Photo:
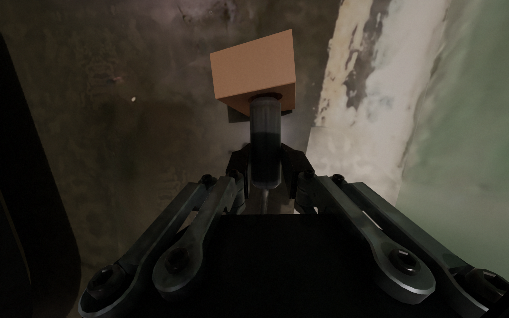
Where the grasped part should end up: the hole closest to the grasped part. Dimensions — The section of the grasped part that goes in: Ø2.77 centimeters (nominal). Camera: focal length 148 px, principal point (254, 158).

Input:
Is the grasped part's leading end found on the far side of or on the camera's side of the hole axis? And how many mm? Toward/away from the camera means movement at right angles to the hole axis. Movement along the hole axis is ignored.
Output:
Unclear from this view: probably between 11 mm to the camera's side and 2 mm to the far side. A closer look or another angle would help.
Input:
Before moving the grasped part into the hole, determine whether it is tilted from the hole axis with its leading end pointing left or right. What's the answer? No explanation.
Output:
right
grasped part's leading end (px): (265, 99)
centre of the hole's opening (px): (264, 99)
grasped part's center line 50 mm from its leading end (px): (264, 157)
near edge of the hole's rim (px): (264, 92)
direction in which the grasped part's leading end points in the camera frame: [0.00, -0.99, -0.11]
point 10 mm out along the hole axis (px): (266, 110)
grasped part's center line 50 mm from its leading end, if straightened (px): (270, 156)
